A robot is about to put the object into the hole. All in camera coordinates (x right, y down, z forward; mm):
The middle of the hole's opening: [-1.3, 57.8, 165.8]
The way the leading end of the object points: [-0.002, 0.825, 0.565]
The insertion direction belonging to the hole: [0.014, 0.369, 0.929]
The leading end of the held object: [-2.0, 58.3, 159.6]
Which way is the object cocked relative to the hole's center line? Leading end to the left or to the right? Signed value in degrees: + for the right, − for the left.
-0.8
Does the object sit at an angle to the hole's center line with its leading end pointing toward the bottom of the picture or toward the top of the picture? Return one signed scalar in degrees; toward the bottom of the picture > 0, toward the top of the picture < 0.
+33.9
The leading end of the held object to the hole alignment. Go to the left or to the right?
Right
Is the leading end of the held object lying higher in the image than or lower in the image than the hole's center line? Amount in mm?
2.8 mm lower
